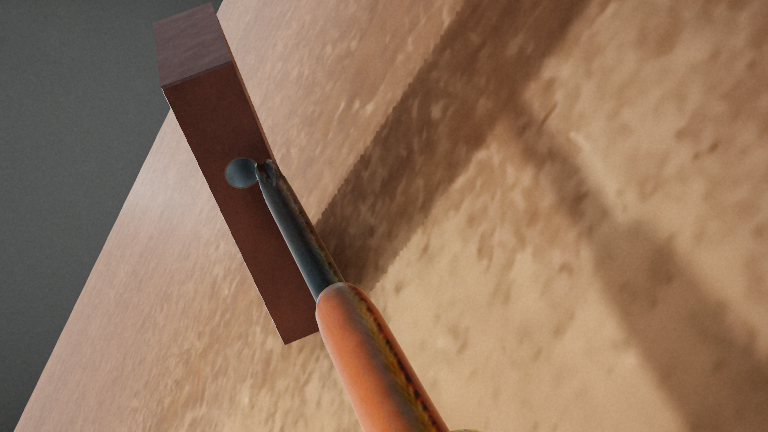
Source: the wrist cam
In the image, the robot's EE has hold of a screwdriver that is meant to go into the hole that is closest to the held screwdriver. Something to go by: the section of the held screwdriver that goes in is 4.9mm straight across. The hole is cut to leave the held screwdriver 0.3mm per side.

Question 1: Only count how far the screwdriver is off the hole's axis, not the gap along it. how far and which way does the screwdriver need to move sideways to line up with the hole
4 mm left

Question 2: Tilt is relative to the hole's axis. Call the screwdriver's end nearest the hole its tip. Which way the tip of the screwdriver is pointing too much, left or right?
It points too much to the left.

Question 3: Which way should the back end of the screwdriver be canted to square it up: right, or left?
It should be canted left.

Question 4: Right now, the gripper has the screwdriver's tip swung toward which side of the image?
Left

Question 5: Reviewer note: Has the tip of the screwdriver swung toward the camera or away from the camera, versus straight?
The tip has swung 4.6° toward the camera.

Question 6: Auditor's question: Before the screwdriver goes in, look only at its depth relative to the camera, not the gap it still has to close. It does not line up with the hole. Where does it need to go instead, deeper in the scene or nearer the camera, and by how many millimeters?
Deeper in the scene, 1 mm

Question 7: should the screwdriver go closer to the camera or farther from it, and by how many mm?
farther from the camera, 1 mm
